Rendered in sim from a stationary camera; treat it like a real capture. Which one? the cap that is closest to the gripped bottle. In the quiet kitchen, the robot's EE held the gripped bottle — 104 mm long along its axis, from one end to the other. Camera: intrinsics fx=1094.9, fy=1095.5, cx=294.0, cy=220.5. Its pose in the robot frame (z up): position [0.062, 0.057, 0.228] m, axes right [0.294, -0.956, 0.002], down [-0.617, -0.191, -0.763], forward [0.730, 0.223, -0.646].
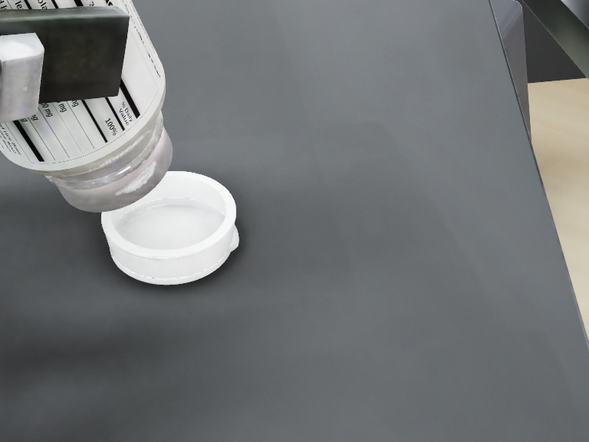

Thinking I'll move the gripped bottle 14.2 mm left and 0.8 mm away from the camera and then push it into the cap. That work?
Not yet. That move goes the wrong way. Tilt the gripped bottle's upper end 16 degrees right and 8 degrees away from the camera, pivoting on its bottom. Shift the gripped bottle 14.2 mm right and 0.8 mm away from the camera. Then guide it straight in.

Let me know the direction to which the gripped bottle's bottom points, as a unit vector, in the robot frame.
[0.25, -0.19, -0.95]

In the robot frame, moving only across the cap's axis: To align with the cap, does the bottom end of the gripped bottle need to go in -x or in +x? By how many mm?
+x, 7.1 mm

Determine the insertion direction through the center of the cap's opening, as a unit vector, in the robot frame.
[0.00, 0.00, -1.00]

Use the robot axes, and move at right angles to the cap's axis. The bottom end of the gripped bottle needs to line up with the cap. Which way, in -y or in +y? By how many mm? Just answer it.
-y, 12.3 mm
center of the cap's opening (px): (168, 211)
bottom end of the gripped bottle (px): (115, 164)
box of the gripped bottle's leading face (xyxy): [59, 120, 172, 212]
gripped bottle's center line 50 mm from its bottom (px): (43, 39)
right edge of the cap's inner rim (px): (226, 205)
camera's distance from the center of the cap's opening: 33.8 cm
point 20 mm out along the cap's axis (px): (164, 159)
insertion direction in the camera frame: [0.00, 0.76, 0.65]
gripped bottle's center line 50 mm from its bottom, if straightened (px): (95, 13)
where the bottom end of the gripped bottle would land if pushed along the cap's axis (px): (122, 218)
